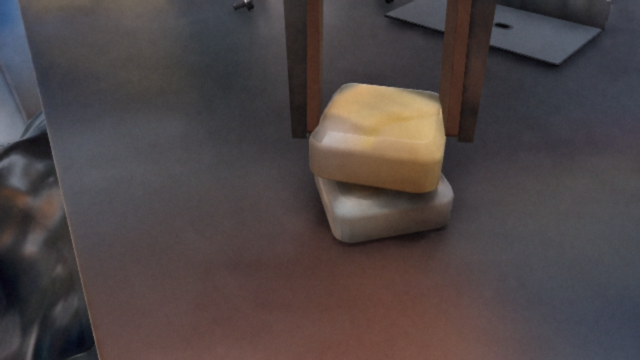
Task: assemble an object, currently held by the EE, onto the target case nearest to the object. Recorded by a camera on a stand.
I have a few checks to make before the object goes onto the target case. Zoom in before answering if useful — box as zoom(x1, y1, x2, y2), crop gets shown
zoom(230, 40, 490, 300)
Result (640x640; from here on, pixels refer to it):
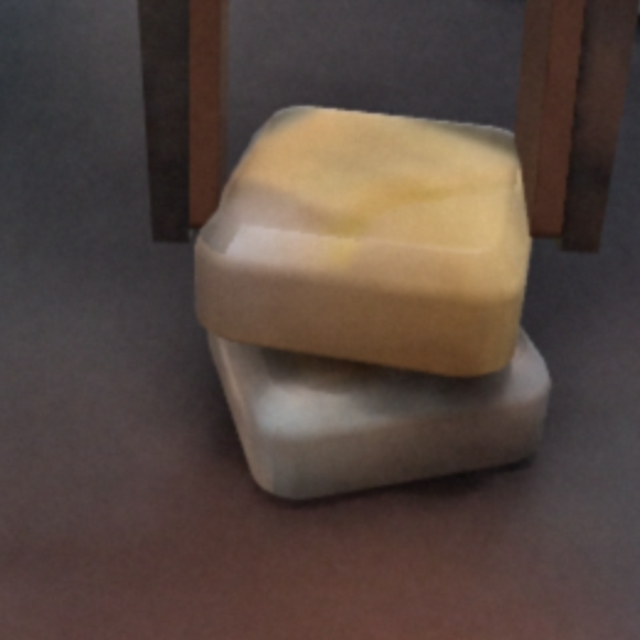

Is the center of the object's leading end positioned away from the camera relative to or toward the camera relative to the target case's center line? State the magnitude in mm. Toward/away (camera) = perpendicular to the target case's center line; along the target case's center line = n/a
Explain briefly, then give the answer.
Lower end at (370, 277), target case at (370, 299)
Gap along the axis ≈ 3.4 mm
Pushed straight on, it lands at (369, 302)
Its miss has a component of 3.1 px toward the camera
Scale that way ≈ 5.16 px/mm
Offset = 3.1 / 5.16 = 0.6 mm
Answer: 0.6 mm toward

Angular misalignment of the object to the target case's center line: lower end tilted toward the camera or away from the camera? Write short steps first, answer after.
If it were straight, the object would be seen about 55° from end-on
It's seen about 58° from end-on
Its upper end leans 58 - 55 = 3° away from the camera, so its lower end points toward the camera
Answer: Toward

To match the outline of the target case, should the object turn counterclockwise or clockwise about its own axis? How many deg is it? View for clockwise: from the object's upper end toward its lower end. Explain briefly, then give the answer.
Across its lower end, its midline runs from (226, 257) to (522, 298)
Matched to the target case, that would run from (224, 295) to (511, 259)
So it's rolled about 27° clockwise
Answer: 27 deg counterclockwise

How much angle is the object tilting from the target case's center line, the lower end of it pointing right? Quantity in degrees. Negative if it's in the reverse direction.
0

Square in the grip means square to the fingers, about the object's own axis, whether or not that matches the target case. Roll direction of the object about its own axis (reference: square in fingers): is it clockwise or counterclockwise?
Clockwise
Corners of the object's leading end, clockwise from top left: (261, 189), (533, 223), (509, 389), (184, 339)
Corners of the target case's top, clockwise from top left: (215, 245), (449, 213), (548, 360), (275, 403)
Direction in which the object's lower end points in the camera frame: [0.01, 0.81, 0.58]
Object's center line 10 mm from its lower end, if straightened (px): (375, 200)
